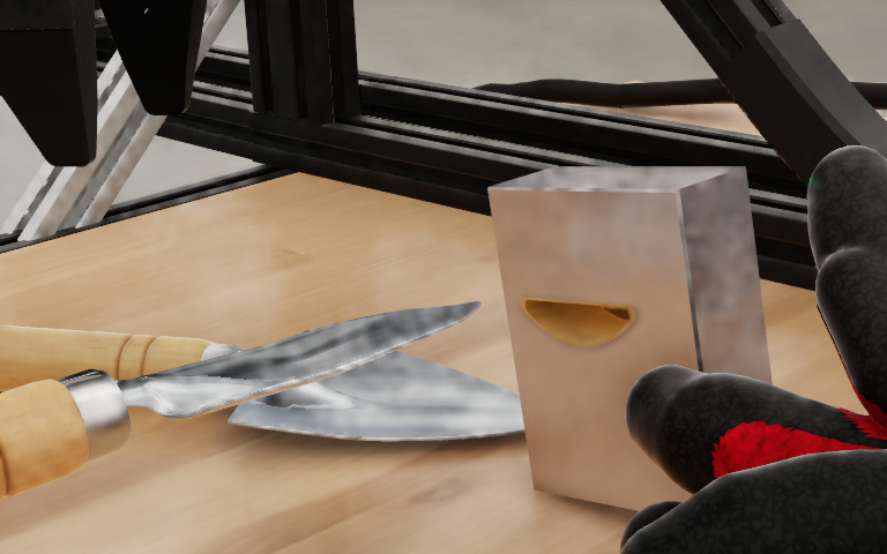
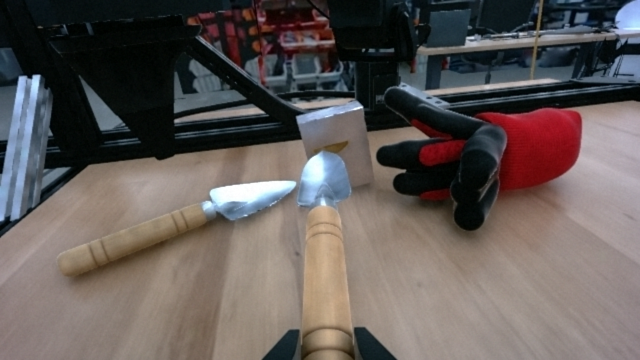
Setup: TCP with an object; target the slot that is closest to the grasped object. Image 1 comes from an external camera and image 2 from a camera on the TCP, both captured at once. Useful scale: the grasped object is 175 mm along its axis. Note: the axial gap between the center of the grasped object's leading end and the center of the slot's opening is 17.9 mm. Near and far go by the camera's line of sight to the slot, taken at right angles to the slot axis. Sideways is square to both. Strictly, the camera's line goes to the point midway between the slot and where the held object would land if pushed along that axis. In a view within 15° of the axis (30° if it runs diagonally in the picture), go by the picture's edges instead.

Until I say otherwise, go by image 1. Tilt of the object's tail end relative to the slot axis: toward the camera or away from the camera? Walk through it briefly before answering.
If it were straight, the object would be seen about 49° from end-on
It's seen about 58° from end-on
Its tail end leans 58 - 49 = 9° away from the camera, so its leading end points toward the camera
=> Away

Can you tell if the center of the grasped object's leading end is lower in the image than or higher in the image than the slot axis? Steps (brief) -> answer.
Leading end at (480, 303), slot at (577, 324)
Gap along the axis ≈ 17.9 mm
Pushed straight in, it lands at (543, 280)
Its miss has a component of 53.4 px up in the image
Scale that way ≈ 5.0 px/mm
Offset = 53.4 / 5.0 = 10.7 mm
=> Higher

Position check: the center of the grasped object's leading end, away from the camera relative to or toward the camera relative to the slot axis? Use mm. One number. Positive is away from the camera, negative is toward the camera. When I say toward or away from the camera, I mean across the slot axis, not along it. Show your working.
Image 1: leading end at (480, 303), slot at (577, 324)
Image 2: leading end at (322, 150), slot at (331, 149)
Let g be the gap along the axis, d the offset away from image 1's camera, and s the offset downward in image 1
s ≈ -10.7 mm
In image 1 it looks 16.1 mm out along the axis: 0.73 g + 0.69 d + 0.02 s = 16.1
In image 2 it looks -6.2 mm across the axis (right is positive): -0.99 d + 0.14 s = -6.2
Solving: g = 17.9 mm, d = 4.7 mm
=> 4.7
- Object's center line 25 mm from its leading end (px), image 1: (373, 341)
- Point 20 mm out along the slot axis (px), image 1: (507, 352)
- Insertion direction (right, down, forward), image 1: [0.73, -0.25, 0.64]
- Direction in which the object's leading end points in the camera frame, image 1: [0.81, -0.28, 0.52]
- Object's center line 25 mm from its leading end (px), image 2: (323, 167)
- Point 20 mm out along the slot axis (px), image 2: (336, 159)
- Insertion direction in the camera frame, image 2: [-0.13, -0.45, 0.88]
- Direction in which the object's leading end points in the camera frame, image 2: [0.00, -0.51, 0.86]
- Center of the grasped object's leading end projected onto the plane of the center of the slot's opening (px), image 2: (319, 142)

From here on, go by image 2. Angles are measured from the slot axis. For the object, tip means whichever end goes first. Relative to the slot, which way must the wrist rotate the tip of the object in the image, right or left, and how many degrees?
Left, 8 degrees

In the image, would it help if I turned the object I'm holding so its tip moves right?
No
